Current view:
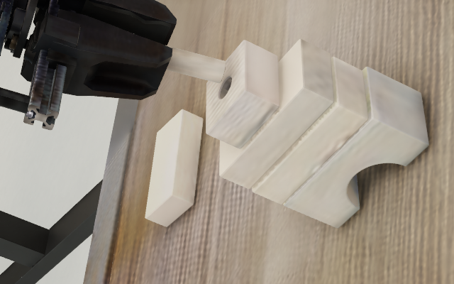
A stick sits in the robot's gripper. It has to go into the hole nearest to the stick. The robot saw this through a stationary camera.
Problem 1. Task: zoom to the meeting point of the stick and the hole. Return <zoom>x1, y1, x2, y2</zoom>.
<zoom>140, 10, 260, 130</zoom>
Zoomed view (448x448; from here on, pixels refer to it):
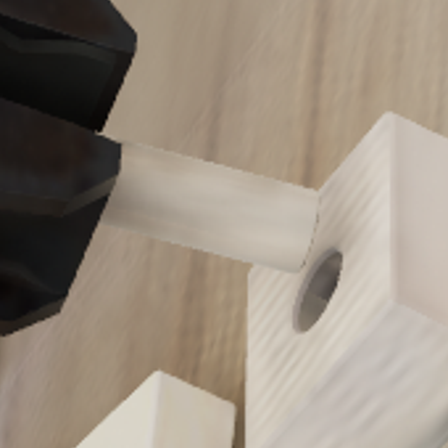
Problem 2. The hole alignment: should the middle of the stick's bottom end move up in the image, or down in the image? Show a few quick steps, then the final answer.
Leading end at [307, 233], hole at [315, 289]
Gap along the axis ≈ 3.5 mm
Pushed straight in, it lands at [335, 246]
Its miss has a component of 47.6 px up in the image
Scale that way ≈ 9.4 px/mm
Offset = 47.6 / 9.4 = 5.1 mm
Answer: down
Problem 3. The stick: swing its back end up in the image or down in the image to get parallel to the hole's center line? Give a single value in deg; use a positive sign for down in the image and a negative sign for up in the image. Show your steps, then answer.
Leading end at [307, 233]
10 mm back along its center line: [218, 209]
If it were straight, that would be at [228, 195]
The difference has a component of 17.2 px down in the image
At about 9.48 px/mm, that's 17.2 / 9.48 = 1.8 mm
Its back end leans asin(1.8 / 10) = 10° that way, so its leading end points up in the image
Answer: -10
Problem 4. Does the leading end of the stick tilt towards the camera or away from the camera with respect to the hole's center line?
towards
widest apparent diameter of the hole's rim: 91 px
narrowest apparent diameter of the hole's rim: 33 px
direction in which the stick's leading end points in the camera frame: [0.95, 0.24, 0.20]
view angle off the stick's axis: 79°
